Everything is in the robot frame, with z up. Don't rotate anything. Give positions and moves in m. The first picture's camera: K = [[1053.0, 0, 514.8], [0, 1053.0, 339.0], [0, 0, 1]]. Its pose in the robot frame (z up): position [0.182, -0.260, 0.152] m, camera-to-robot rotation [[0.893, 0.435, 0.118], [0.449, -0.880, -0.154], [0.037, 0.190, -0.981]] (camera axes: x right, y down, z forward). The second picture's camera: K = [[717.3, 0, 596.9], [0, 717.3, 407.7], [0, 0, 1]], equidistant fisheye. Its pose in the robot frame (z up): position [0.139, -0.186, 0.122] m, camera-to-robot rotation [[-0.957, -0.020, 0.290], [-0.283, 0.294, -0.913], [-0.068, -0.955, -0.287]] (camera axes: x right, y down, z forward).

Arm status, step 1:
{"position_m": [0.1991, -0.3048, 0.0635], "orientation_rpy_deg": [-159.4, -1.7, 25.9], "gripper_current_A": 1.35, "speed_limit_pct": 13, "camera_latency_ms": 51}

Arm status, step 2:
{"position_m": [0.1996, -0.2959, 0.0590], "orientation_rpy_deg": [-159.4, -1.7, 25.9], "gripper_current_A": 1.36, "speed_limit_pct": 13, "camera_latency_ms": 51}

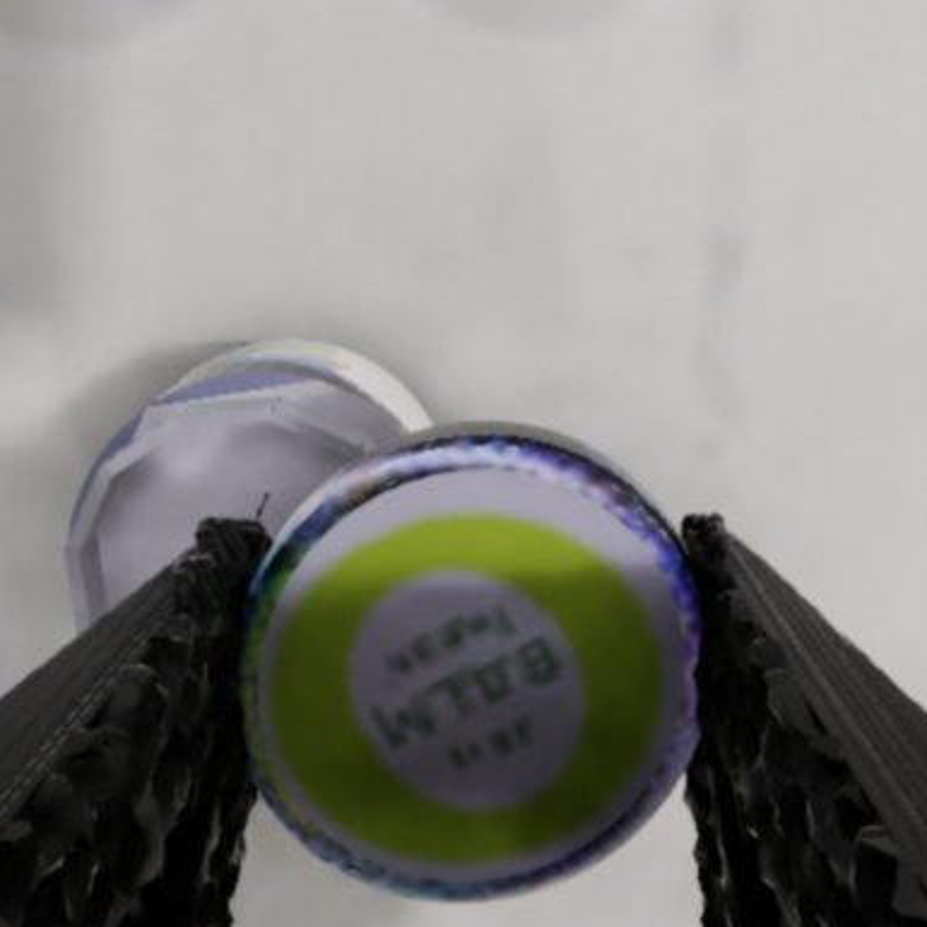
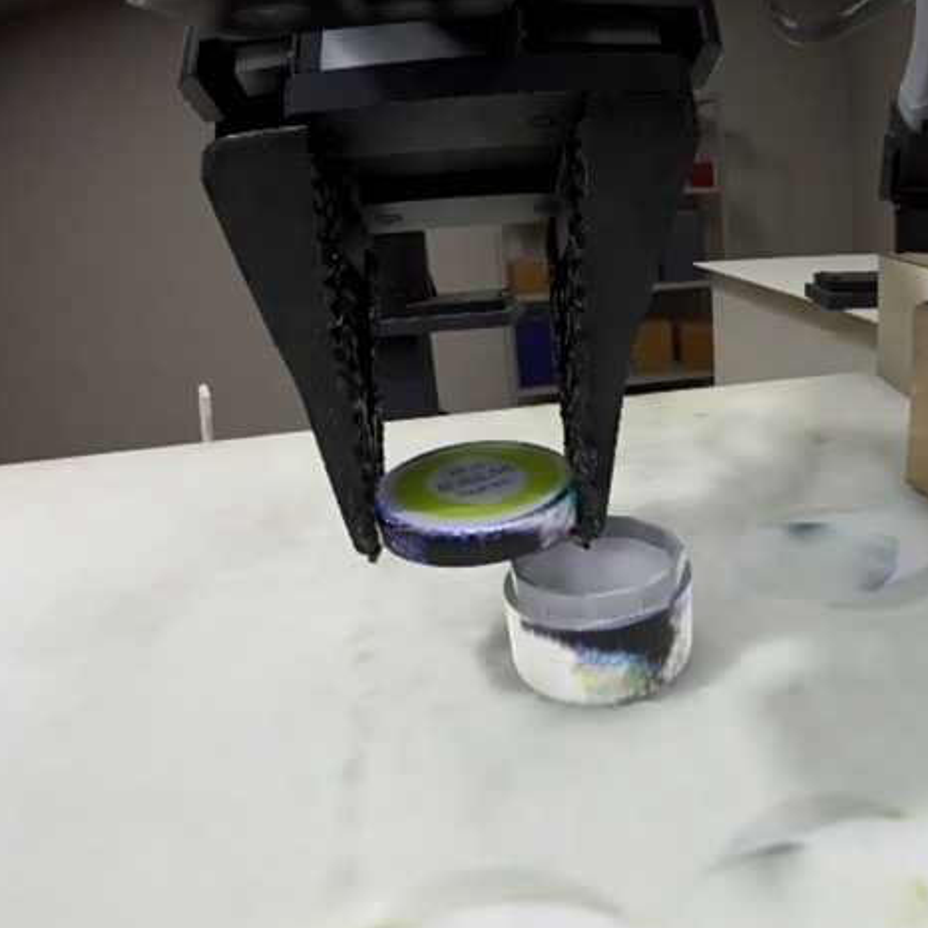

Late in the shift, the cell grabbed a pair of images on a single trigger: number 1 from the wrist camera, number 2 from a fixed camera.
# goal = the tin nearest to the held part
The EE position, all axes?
[0.1996, -0.2959, 0.0590]
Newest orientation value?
[-159.4, -1.7, 25.9]
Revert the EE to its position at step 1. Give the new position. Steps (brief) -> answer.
Now at [0.1996, -0.2959, 0.0590]
Move by [-0.0005, -0.0089, 0.0045]
x: 0.1996 - 0.0005 = 0.1991
y: -0.2959 - 0.0089 = -0.3048
z: 0.0590 + 0.0045 = 0.0635
Answer: [0.1991, -0.3048, 0.0635]
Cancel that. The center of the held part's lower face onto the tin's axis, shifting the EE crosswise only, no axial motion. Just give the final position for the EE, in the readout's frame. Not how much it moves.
[0.1787, -0.3044, 0.0590]
